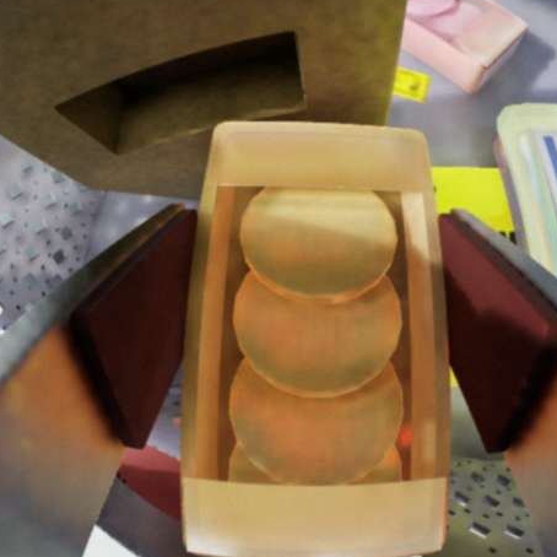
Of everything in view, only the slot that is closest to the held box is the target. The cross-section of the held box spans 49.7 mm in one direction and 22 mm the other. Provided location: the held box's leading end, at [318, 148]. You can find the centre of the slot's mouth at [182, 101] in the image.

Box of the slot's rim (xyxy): [52, 30, 310, 156]
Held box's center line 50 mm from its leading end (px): [316, 354]
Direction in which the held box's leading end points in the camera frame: [0.01, -0.95, 0.32]
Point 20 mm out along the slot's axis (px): [181, 181]
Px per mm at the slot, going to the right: 4.4
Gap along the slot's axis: 7 mm
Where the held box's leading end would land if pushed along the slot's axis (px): [315, 125]
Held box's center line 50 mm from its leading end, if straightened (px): [350, 351]
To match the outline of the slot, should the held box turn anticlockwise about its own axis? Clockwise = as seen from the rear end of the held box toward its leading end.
Yes
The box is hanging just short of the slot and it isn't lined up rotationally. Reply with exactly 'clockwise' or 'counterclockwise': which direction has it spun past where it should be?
clockwise
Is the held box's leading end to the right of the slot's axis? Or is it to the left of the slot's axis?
Right
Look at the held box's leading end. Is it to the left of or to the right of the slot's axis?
Right
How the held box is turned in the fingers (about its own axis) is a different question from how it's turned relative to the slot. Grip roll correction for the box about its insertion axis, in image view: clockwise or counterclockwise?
counterclockwise
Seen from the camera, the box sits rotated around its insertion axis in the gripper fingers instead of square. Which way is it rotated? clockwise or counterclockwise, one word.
clockwise
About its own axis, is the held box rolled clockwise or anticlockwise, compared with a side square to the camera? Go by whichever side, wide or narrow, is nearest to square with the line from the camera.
Clockwise
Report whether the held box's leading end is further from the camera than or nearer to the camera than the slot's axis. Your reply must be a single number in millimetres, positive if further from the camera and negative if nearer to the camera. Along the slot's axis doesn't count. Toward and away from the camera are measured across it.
+16
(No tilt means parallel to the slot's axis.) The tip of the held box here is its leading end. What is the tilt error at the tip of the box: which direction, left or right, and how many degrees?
Right, 9°
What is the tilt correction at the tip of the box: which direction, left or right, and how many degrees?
Left, 9°
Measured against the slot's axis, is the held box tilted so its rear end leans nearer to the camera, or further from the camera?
Nearer
